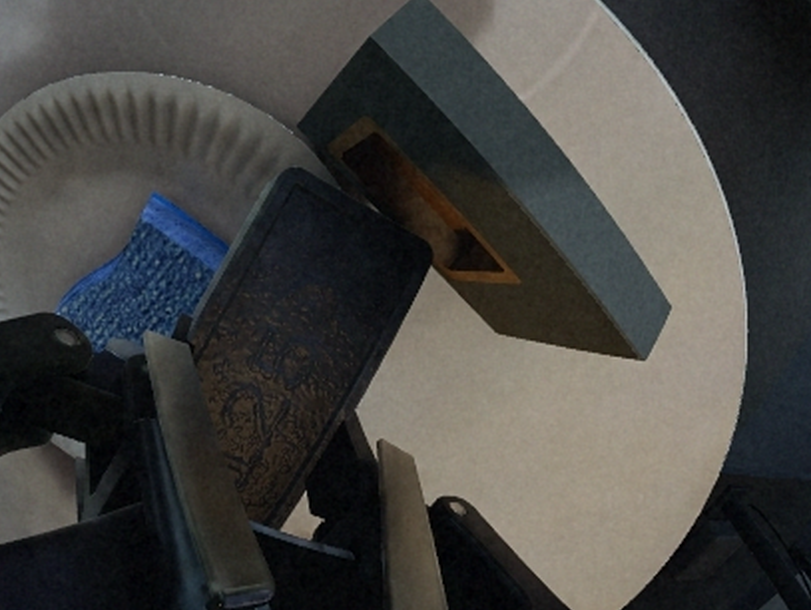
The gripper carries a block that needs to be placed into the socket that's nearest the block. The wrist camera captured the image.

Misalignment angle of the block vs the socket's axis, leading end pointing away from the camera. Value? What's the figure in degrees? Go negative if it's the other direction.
-5.5
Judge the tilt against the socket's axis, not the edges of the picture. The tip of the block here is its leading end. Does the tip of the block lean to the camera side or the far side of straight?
It leans to the camera side, by 5.5°.
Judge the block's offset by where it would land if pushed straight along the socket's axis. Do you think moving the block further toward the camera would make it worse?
No
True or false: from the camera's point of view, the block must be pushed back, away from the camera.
False
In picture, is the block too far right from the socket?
No
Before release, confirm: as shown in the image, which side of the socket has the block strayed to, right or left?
Left
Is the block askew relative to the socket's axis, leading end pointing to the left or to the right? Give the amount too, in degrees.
left, 14.6°
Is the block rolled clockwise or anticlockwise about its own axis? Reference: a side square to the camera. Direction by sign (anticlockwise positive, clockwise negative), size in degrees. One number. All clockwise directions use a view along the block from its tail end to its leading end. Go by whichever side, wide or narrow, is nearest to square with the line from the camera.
-13.8
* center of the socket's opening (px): (418,210)
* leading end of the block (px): (352,208)
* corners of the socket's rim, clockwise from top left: (338,156), (376,130), (507,272), (447,270)
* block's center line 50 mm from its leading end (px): (271,355)
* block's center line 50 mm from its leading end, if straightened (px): (234,330)
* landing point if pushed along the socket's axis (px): (369,189)
